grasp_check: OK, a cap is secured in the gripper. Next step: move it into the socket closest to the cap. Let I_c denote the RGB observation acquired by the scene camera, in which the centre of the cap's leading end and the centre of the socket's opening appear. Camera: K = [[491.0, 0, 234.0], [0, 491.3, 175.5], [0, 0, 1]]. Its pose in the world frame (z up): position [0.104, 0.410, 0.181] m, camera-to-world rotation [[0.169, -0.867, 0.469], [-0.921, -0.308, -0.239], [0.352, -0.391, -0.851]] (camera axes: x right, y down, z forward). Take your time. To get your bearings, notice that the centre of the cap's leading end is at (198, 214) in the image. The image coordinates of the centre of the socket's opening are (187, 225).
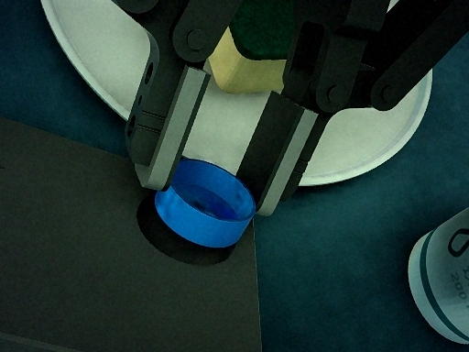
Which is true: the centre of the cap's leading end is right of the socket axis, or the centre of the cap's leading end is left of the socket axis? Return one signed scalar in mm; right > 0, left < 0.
2
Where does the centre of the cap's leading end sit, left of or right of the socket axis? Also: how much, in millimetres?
Right, 2 mm
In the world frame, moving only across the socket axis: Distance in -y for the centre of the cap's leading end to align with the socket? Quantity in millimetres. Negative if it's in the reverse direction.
-3
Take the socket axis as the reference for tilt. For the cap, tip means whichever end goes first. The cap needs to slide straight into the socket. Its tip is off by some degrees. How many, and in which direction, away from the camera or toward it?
3 degrees, toward the camera.
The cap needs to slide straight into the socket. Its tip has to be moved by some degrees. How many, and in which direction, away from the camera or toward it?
3 degrees, away from the camera.
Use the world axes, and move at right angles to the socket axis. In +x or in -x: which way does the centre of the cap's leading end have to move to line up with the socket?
-x
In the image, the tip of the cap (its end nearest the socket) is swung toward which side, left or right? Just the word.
left
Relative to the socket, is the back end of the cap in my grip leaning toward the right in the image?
Yes
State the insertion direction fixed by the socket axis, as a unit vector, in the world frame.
[-0.48, 0.00, -0.88]
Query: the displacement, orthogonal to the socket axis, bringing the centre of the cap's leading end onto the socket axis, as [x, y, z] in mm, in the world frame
[-3.3, 2.6, 1.8]
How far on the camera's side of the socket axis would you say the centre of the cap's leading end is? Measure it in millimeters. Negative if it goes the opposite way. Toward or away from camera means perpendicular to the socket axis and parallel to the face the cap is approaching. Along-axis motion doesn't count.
-4
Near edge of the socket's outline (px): (171, 258)
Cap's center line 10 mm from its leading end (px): (211, 190)
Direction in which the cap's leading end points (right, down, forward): [-0.43, 0.77, 0.47]
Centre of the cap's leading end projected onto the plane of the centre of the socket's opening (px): (196, 220)
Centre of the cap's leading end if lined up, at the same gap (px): (190, 219)
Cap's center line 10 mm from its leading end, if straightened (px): (210, 190)
